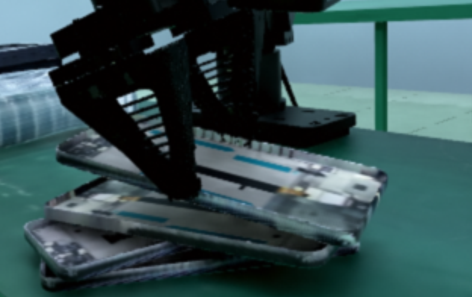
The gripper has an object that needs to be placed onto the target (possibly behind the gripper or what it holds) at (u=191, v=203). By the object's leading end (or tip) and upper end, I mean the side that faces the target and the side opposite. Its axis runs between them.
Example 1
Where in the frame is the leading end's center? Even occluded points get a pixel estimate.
(211, 172)

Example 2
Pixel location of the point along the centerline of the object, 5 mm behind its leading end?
(212, 164)

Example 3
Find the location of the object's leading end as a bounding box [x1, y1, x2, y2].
[49, 121, 389, 253]

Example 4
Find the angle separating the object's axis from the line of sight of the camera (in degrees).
64°

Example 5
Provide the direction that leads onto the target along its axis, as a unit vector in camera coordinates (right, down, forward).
[0.10, 0.97, 0.20]

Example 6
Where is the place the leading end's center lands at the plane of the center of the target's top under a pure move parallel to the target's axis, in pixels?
(213, 203)

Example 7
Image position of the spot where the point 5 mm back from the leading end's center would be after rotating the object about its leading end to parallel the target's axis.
(211, 163)

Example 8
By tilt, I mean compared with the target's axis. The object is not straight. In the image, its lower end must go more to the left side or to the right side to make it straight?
right

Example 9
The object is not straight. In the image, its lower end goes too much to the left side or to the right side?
left

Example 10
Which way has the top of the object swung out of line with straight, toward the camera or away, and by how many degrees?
Toward the camera, 9°

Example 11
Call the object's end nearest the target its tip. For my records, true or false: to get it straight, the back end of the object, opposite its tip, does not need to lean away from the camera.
False

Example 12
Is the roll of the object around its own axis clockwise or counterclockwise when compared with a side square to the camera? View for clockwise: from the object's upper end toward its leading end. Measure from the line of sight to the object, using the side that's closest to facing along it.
clockwise

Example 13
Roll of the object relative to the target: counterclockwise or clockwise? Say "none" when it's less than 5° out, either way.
none

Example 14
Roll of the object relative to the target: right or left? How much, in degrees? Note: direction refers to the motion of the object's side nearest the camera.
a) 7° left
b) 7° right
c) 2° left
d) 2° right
d

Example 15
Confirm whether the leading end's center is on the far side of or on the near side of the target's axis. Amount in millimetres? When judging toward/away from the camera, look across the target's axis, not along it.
Hard to tell from this view: probably between 6 mm to the near side and 6 mm to the far side. A closer look or another angle would help.
